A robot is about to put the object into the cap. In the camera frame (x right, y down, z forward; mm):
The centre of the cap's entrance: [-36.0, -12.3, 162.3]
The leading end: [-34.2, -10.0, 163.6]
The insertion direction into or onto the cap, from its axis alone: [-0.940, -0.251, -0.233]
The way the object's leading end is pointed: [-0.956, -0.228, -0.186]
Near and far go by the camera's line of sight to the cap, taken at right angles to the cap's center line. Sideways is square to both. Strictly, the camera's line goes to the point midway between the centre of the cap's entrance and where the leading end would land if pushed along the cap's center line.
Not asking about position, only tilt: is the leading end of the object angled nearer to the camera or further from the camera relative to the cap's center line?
further

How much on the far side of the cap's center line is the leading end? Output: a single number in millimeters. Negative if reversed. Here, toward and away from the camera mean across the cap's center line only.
+0.7

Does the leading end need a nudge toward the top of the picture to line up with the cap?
yes

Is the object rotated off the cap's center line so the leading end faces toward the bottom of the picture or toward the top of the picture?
down
